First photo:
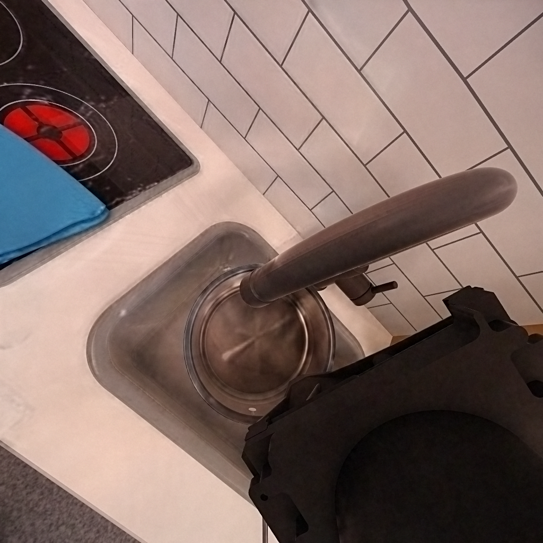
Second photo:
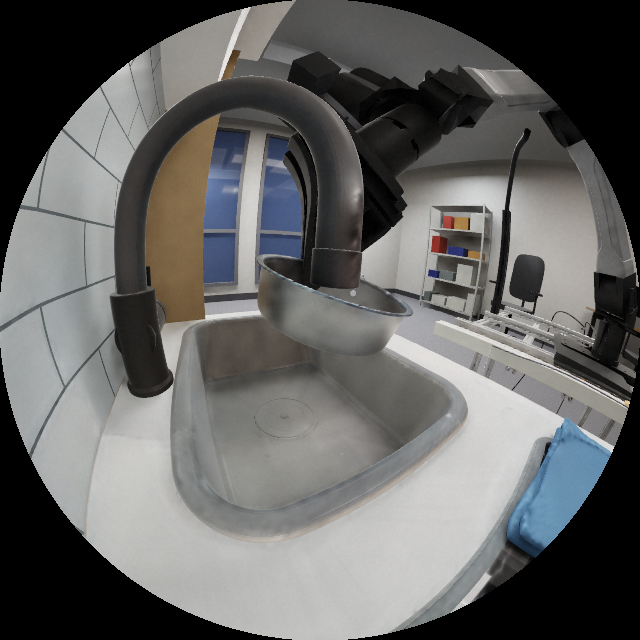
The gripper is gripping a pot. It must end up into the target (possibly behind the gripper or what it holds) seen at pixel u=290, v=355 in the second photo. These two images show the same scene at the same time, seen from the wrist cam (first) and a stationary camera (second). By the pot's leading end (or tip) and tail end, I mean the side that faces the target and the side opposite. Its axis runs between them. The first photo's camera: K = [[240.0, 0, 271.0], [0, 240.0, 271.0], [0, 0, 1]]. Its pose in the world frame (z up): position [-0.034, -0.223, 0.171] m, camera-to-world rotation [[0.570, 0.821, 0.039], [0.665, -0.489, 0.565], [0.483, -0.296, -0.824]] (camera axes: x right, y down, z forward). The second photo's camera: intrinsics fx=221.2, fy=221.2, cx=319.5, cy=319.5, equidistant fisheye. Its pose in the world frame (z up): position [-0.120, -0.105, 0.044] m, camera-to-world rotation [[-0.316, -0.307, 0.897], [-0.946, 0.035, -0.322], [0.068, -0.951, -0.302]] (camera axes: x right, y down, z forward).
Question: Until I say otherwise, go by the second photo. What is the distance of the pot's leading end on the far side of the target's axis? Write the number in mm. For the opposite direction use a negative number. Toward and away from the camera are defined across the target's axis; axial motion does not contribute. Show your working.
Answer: The second photo: leading end at (322, 321), target at (290, 355)
The first photo: leading end at (256, 338), target at (266, 354)
Let g be the gap along the axis, d the offset away from the second photo's camera, and s the offset to the right in the second photo
s ≈ 21.4 mm
In the second photo it looks 22.8 mm out along the axis: 0.89 g + 0.46 d - 0.03 s = 22.8
In the first photo it looks -11.3 mm across the axis (down is positive): 0.92 d + 0.39 s = -11.3
Solving: g = 37.4 mm, d = -21.4 mm
So: -21.4
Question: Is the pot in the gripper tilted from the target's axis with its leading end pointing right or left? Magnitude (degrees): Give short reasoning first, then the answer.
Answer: Leading end at (322, 321)
20 mm back along its center line: (332, 292)
If it were straight, that would be at (324, 290)
The difference has a component of 7.7 px right
At about 1.59 px/mm, that's 7.7 / 1.59 = 4.8 mm
Its tail end leans asin(4.8 / 20) = 14° that way, so its leading end points left
So: 14° left
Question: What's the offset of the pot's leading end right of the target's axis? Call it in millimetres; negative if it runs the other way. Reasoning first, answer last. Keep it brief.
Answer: Leading end at (322, 321), target at (290, 355)
Gap along the axis ≈ 37.4 mm
Pushed straight in, it lands at (318, 370)
Its miss has a component of 28.3 px right
Scale that way ≈ 1.32 px/mm
Offset = 28.3 / 1.32 = 21.4 mm
So: 21.4
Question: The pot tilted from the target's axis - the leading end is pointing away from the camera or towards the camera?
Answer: away
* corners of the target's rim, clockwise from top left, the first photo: (83, 345), (235, 218), (370, 358), (307, 528)
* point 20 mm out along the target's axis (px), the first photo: (277, 353)
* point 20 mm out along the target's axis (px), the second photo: (291, 332)
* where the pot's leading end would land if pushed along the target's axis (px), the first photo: (238, 341)
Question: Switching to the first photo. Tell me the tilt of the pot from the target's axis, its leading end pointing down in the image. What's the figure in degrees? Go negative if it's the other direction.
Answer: -1
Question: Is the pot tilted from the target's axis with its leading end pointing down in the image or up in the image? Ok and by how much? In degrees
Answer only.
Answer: 1° up
